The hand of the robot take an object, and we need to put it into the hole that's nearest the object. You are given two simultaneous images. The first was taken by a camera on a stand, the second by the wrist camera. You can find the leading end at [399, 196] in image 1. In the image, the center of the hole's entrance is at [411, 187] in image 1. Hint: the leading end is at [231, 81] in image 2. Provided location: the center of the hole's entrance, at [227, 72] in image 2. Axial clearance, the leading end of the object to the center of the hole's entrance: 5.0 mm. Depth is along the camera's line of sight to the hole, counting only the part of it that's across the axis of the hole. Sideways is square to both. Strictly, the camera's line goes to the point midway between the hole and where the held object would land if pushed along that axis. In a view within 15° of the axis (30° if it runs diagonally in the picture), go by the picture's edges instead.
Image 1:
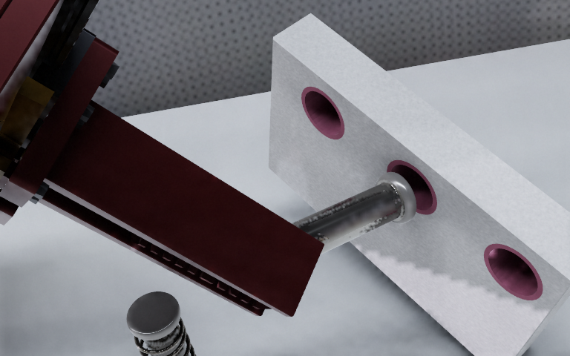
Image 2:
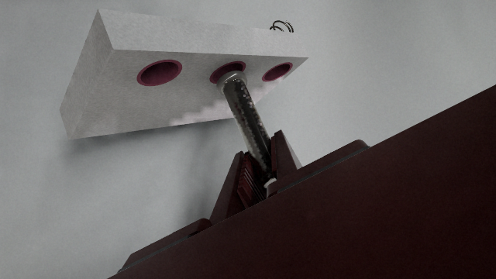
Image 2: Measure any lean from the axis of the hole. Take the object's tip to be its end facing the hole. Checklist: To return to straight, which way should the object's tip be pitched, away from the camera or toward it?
The tip should be pitched 13° toward the camera.

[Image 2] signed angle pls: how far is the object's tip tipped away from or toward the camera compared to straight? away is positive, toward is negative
+13°
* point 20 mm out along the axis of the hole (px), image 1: [367, 223]
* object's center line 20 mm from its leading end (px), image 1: [349, 219]
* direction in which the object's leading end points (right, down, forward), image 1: [0.83, -0.34, 0.45]
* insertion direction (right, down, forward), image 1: [0.73, -0.54, 0.41]
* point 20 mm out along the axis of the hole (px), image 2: [243, 105]
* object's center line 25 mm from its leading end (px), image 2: [247, 119]
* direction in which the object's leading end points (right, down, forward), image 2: [-0.35, -0.83, 0.44]
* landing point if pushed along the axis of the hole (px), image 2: [227, 72]
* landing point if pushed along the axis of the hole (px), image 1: [410, 187]
